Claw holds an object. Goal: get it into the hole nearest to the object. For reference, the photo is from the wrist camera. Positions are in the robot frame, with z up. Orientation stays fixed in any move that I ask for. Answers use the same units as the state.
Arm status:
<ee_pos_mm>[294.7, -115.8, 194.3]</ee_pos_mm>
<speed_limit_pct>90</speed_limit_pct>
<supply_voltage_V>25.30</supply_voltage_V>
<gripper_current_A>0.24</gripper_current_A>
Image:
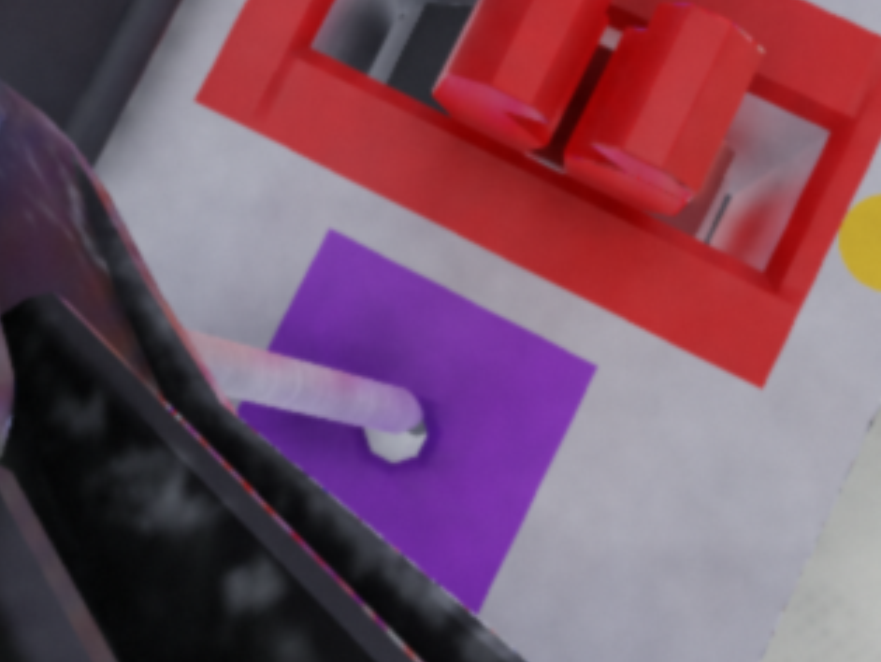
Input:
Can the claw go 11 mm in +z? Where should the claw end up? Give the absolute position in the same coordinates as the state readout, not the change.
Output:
[294.7, -115.8, 205.3]
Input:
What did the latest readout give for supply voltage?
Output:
25.30 V
